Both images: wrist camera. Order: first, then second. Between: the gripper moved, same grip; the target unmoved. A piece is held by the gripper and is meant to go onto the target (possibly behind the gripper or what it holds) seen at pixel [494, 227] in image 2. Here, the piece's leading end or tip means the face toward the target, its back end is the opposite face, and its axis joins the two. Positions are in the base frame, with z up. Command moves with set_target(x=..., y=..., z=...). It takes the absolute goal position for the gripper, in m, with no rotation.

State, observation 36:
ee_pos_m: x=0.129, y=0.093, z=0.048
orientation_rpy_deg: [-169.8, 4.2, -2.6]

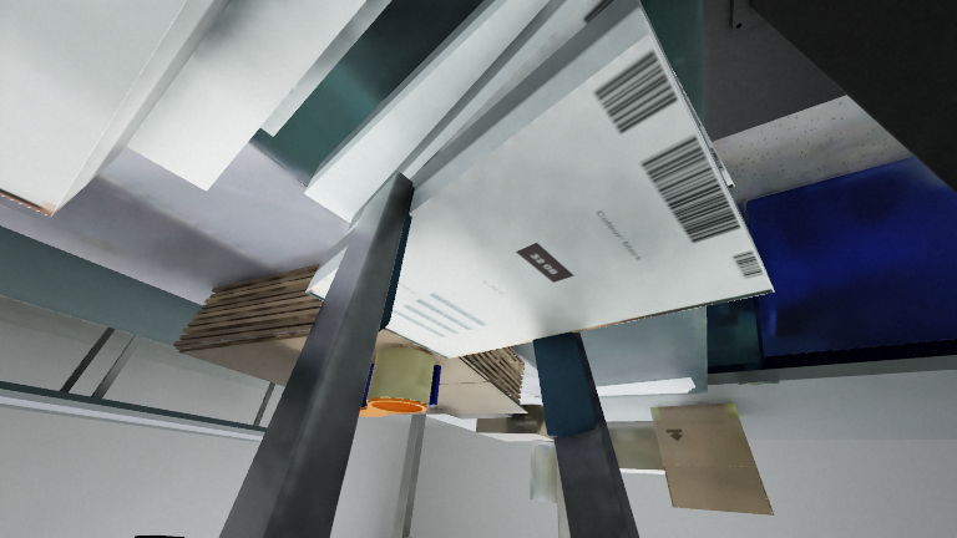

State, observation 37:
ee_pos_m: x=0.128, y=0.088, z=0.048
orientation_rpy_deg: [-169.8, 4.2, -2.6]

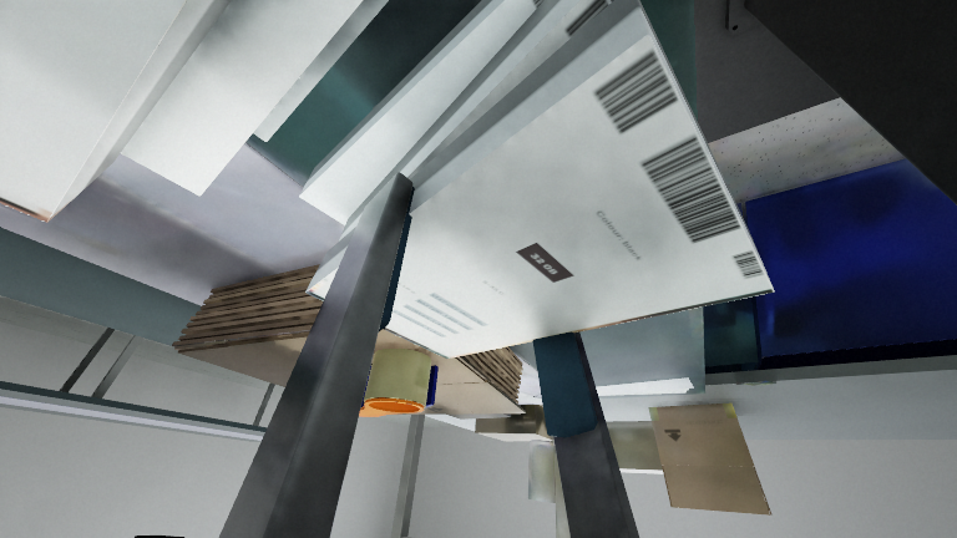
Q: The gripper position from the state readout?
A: x=0.128, y=0.088, z=0.048
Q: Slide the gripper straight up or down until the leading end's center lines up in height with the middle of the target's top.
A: set_target(x=0.128, y=0.088, z=0.035)
